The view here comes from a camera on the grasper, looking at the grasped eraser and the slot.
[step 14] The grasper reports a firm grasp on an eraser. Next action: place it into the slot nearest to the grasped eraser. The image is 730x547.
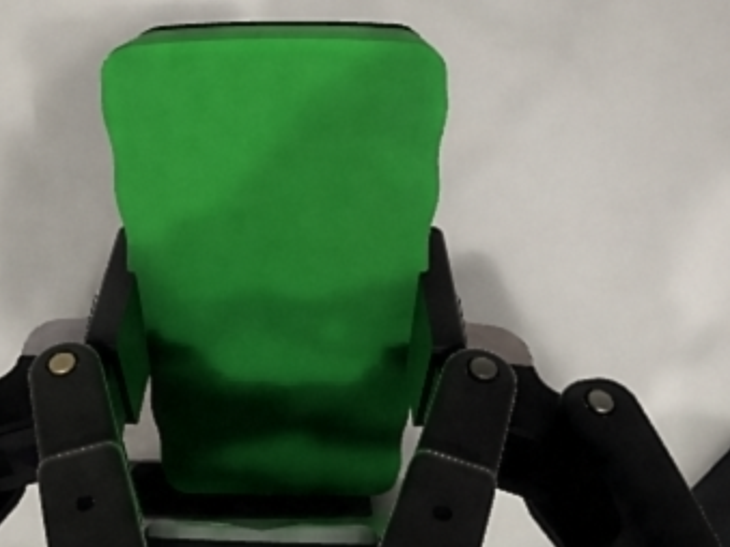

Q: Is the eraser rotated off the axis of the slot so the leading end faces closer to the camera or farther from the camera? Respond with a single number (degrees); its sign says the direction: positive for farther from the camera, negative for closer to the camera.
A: 11

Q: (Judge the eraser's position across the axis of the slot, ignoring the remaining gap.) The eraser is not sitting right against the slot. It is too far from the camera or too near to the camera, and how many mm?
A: Too far from the camera, by 3 mm.

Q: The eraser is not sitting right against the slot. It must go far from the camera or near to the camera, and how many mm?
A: Near to the camera, by 3 mm.

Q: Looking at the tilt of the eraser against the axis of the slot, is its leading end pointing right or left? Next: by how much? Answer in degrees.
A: 0°

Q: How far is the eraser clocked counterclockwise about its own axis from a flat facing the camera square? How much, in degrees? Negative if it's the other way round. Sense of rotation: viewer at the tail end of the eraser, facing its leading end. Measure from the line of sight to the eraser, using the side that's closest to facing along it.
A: -2

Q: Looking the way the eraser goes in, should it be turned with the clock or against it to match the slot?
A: Against it

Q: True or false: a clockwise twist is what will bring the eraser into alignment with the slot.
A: False

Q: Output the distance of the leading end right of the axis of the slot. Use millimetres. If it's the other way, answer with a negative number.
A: 12

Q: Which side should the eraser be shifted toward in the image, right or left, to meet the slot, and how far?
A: Left, 12 mm

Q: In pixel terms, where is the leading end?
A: (282, 467)

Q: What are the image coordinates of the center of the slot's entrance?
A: (235, 487)

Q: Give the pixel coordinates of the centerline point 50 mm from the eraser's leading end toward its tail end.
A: (280, 292)

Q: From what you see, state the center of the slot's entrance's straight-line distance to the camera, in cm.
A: 16.8 cm

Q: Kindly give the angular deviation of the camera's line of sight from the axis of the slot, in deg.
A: 54°

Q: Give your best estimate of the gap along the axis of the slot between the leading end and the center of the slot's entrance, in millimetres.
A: 3 mm

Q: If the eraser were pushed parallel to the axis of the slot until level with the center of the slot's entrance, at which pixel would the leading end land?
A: (282, 478)
